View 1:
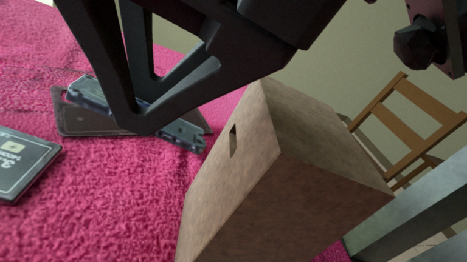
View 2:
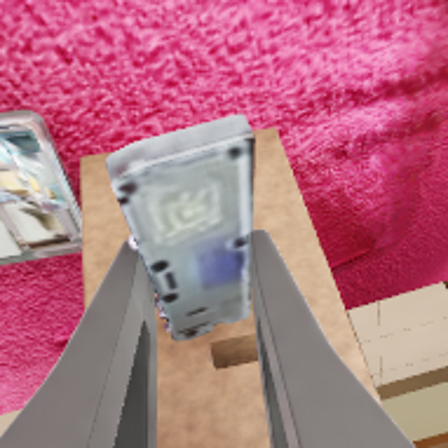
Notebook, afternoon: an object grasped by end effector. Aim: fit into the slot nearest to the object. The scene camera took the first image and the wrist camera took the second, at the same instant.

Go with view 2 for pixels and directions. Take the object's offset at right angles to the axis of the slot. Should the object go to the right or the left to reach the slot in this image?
The right
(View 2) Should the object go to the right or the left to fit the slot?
It should go to the right.
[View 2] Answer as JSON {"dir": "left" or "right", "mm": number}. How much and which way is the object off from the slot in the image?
{"dir": "left", "mm": 11}
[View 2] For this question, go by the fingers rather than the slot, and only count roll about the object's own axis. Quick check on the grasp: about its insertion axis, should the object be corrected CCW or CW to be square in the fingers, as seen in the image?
CW
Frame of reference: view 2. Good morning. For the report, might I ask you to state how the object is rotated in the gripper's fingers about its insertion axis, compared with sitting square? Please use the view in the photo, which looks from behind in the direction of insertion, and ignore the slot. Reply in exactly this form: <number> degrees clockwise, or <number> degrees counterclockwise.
15 degrees counterclockwise
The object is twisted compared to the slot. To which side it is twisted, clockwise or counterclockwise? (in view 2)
Counterclockwise
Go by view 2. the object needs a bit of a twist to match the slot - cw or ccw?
cw
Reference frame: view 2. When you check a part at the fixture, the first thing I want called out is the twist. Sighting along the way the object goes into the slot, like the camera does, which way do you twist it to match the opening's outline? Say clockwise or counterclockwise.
clockwise
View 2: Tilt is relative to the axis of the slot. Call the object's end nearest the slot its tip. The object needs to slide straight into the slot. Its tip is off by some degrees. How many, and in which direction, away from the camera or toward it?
6 degrees, away from the camera.
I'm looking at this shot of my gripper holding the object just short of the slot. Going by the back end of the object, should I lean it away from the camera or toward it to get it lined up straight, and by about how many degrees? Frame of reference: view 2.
Away from the camera, 6°
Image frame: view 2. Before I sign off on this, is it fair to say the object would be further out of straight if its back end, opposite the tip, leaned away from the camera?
No
